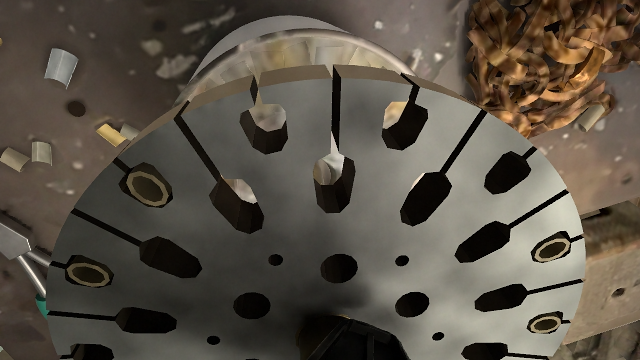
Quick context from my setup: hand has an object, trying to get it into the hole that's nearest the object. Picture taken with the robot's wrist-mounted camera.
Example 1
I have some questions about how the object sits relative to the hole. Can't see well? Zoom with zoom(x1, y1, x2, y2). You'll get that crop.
zoom(210, 100, 370, 260)
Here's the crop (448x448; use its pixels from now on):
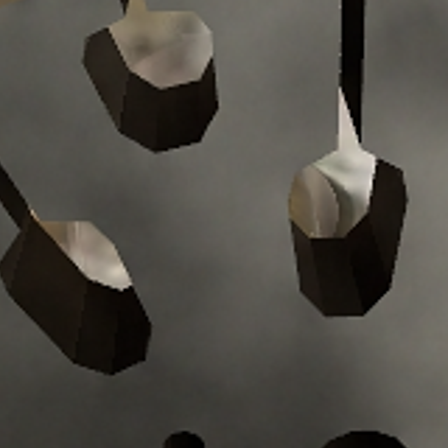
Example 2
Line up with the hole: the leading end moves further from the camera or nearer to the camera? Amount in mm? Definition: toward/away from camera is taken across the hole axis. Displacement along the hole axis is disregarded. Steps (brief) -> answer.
Leading end at (272, 205), hole at (276, 226)
Gap along the axis ≈ 3.3 mm
Pushed straight in, it lands at (269, 196)
Its miss has a component of 30.5 px nearer to the camera
Scale that way ≈ 5.44 px/mm
Offset = 30.5 / 5.44 = 5.6 mm
Answer: further, 5.6 mm
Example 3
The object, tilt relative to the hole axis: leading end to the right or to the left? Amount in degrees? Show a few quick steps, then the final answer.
Leading end at (272, 205)
50 mm back along its center line: (297, 391)
If it were straight, that would be at (328, 383)
The difference has a component of 31.9 px to the left
At about 8.38 px/mm, that's 31.9 / 8.38 = 3.8 mm
Its tail end leans asin(3.8 / 50) = 4° that way, so its leading end points to the right
Answer: right, 4 deg
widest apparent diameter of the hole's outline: 153 px
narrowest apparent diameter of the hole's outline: 134 px
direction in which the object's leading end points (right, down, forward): [-0.09, -0.46, 0.88]
